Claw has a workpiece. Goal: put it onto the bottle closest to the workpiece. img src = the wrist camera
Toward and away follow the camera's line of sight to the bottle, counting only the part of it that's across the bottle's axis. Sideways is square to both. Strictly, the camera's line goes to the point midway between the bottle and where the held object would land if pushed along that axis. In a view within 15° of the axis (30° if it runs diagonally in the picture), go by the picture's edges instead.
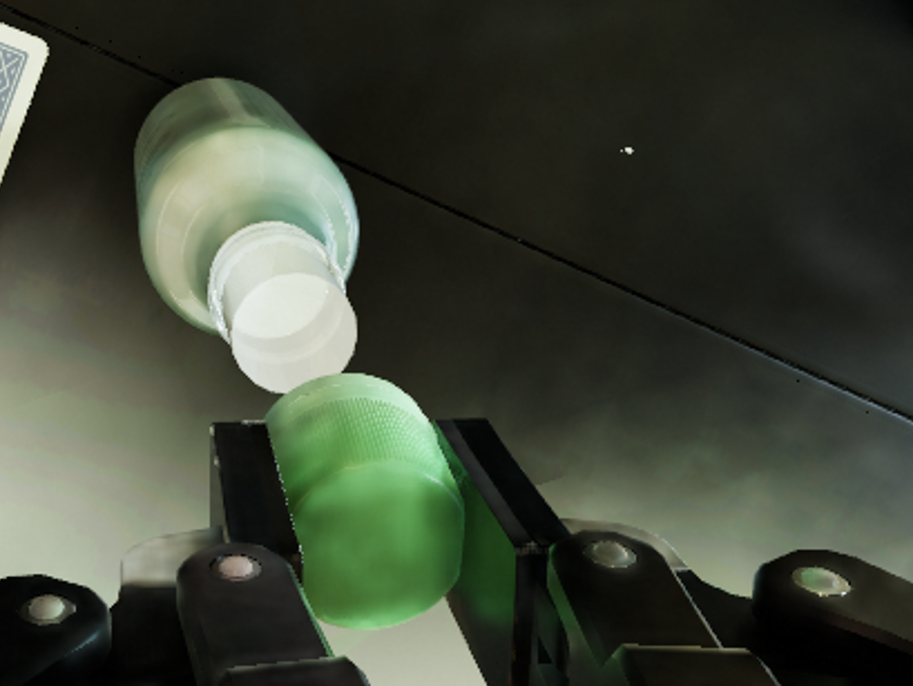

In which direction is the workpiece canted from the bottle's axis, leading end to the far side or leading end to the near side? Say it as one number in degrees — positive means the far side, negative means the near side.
-7

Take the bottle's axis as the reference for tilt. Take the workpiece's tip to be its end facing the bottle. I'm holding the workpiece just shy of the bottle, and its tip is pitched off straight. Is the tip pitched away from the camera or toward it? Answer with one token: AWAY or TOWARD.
TOWARD

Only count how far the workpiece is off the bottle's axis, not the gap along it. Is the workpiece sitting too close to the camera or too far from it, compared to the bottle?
Too far

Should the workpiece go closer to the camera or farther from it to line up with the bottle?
Closer

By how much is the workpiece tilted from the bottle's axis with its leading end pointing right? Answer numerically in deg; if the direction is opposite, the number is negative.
3

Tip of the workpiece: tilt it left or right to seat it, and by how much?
Left by 3°
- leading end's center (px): (341,452)
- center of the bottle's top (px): (293,334)
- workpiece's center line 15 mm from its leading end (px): (360,514)
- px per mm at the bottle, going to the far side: 5.8
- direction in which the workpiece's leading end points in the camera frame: [-0.07, -0.34, 0.94]
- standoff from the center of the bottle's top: 33.3 mm
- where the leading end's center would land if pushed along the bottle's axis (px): (305,369)
